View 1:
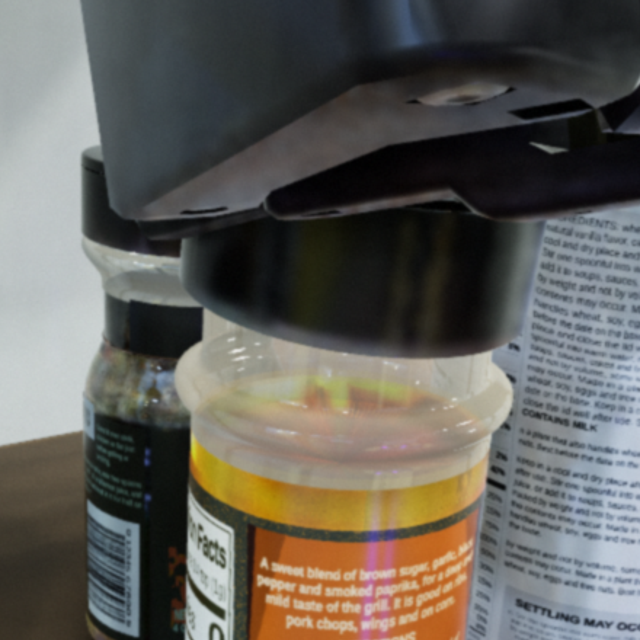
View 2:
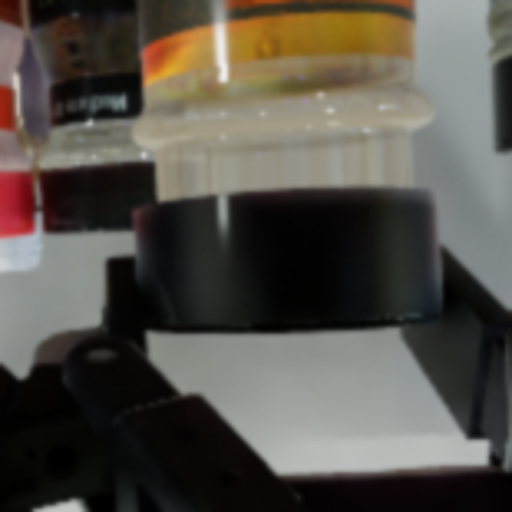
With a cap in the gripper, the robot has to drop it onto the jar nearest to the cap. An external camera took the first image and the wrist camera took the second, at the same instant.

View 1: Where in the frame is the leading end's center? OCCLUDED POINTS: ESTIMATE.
(355, 292)

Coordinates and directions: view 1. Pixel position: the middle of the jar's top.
(347, 359)

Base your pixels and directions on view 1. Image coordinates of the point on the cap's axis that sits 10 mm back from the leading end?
(364, 231)

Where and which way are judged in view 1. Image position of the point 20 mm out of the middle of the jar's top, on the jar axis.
(356, 238)

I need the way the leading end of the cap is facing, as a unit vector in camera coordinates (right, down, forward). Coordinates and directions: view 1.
[-0.16, 0.92, 0.36]

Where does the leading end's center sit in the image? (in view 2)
(279, 204)

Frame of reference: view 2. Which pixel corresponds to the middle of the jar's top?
(278, 143)

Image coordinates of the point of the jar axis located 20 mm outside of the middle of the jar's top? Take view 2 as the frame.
(284, 250)

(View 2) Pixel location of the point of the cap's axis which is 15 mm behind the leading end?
(283, 284)

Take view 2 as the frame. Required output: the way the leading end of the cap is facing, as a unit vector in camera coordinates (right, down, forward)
[-0.04, -1.00, 0.03]

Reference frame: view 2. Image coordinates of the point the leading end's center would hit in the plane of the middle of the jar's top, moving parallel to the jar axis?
(276, 143)

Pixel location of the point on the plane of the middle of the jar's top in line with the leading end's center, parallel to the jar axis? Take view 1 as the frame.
(350, 359)

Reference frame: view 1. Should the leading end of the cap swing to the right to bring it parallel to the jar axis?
Yes

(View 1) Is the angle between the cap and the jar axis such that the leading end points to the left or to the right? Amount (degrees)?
Left, 4 degrees

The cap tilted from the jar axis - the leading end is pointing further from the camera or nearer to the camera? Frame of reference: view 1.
Further

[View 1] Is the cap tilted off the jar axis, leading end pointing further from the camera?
Yes

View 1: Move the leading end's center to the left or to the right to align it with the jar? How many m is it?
Left, 0.0005 m

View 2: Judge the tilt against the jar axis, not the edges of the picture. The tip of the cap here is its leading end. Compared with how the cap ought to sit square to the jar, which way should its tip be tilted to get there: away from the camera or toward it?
Toward it

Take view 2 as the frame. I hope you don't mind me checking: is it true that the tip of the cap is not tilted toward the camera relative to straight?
Yes
